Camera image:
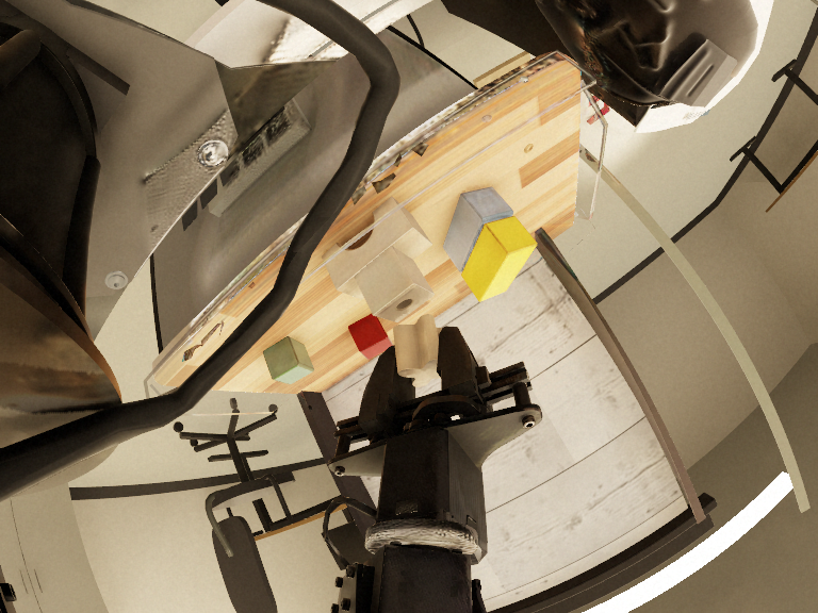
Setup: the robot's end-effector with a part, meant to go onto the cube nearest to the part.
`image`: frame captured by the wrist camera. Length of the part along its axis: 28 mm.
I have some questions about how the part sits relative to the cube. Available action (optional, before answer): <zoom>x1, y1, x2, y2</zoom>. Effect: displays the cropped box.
<zoom>350, 280, 480, 410</zoom>
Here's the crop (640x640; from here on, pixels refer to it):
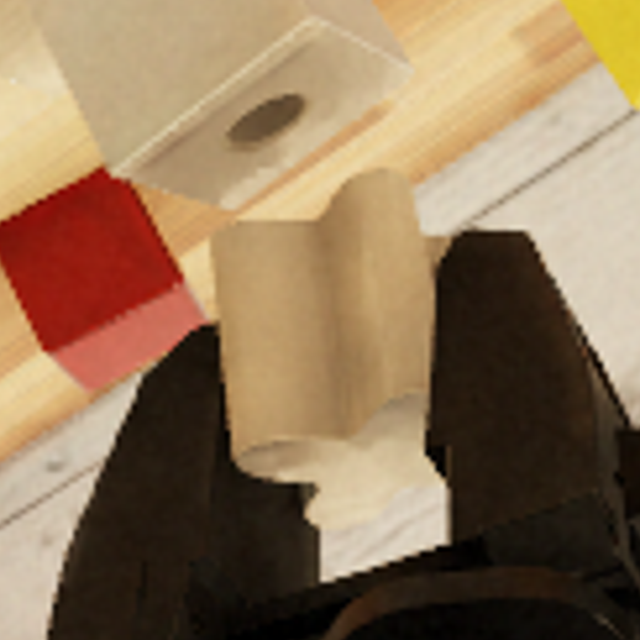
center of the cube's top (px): (271, 124)
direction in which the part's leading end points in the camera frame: [-0.12, -0.78, 0.62]
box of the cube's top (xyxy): [108, 17, 421, 214]
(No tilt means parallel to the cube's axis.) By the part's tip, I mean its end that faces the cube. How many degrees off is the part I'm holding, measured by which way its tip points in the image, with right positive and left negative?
17°
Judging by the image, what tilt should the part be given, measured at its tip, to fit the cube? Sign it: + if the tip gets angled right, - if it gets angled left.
-17°
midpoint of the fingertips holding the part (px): (374, 342)
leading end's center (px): (342, 248)
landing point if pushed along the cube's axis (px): (271, 124)
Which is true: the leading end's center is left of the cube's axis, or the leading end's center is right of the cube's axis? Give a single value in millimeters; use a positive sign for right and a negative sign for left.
0
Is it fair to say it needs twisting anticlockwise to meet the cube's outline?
Yes
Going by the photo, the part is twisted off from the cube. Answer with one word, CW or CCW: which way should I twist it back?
CCW
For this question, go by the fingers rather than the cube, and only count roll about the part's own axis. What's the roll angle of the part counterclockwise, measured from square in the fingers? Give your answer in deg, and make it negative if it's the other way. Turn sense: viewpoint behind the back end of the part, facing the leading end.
0
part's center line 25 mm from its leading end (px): (374, 441)
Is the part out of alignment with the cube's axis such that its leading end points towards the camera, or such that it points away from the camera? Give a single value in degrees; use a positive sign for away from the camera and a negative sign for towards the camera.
17
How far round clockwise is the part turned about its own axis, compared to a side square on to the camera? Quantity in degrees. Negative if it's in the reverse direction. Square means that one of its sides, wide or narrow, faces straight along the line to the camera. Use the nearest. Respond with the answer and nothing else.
-21
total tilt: 24 deg
